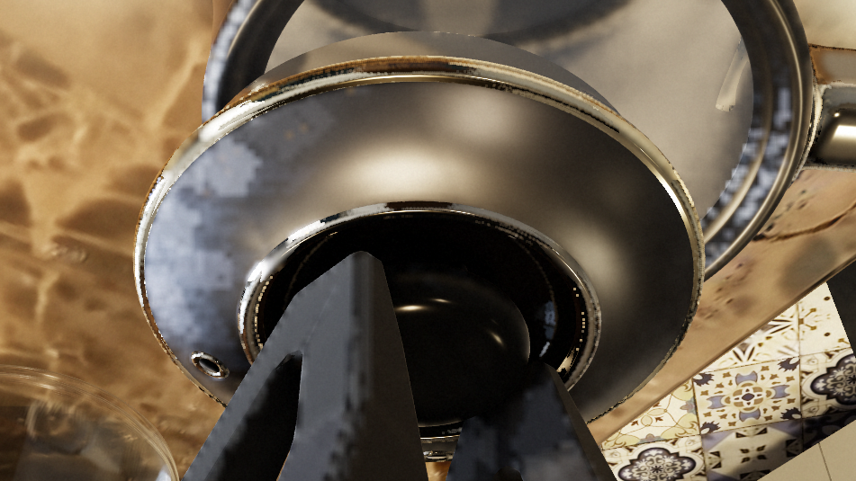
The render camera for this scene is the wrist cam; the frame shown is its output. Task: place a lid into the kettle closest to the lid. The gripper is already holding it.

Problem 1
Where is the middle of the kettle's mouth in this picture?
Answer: [506, 158]
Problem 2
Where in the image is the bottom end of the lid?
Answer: [421, 227]
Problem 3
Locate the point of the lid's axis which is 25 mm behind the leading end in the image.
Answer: [420, 354]
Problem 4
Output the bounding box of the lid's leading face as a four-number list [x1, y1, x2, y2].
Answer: [185, 27, 654, 373]
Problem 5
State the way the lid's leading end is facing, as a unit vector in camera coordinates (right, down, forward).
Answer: [-0.01, -0.70, 0.71]
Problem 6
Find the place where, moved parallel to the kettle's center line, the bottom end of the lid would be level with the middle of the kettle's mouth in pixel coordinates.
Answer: [421, 193]
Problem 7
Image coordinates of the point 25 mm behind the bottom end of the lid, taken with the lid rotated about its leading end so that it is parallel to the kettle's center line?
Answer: [421, 354]
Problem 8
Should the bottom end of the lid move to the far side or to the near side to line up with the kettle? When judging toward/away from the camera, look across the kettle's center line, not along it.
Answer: near side
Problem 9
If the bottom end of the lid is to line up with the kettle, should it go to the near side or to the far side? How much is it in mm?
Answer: near side, 6.4 mm
